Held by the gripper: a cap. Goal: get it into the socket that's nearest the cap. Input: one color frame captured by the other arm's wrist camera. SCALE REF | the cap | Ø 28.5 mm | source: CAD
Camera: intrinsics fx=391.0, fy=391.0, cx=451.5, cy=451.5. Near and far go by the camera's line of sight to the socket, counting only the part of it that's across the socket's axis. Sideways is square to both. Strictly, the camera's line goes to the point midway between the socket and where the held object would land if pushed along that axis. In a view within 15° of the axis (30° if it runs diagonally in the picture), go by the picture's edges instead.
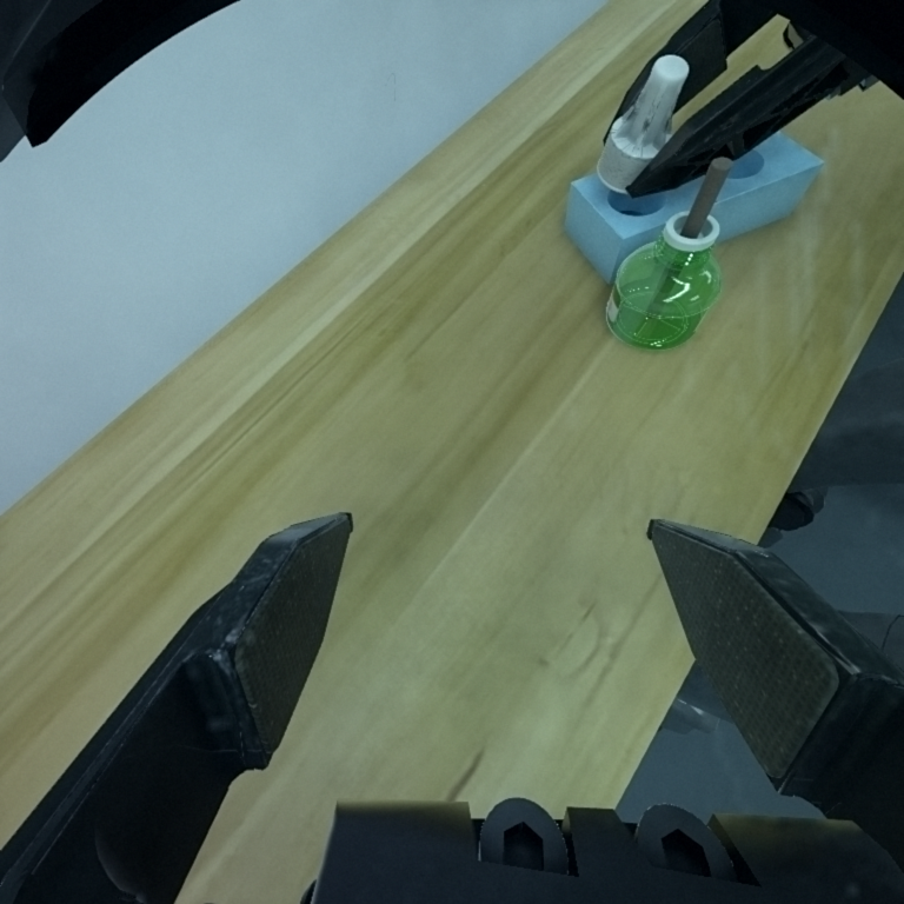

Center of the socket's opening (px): (636, 197)
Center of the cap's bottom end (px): (625, 171)
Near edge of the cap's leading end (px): (619, 193)
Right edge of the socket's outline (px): (666, 200)
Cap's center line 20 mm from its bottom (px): (645, 128)
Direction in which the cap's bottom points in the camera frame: [0.00, 0.27, 0.96]
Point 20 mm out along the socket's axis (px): (649, 155)
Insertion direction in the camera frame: [0.12, 0.42, 0.90]
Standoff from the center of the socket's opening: 13.8 mm
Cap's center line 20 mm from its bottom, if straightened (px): (638, 124)
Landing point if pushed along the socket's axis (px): (618, 199)

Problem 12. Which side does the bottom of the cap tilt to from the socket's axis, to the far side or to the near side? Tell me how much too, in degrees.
6 deg to the far side

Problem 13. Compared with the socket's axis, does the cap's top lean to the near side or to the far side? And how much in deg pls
6 deg to the near side

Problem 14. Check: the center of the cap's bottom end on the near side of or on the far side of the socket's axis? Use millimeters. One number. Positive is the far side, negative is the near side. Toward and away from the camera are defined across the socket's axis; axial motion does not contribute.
-3.2

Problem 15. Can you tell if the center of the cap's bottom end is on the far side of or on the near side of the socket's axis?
Near side

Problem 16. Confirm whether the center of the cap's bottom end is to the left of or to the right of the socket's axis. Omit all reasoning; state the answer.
Left
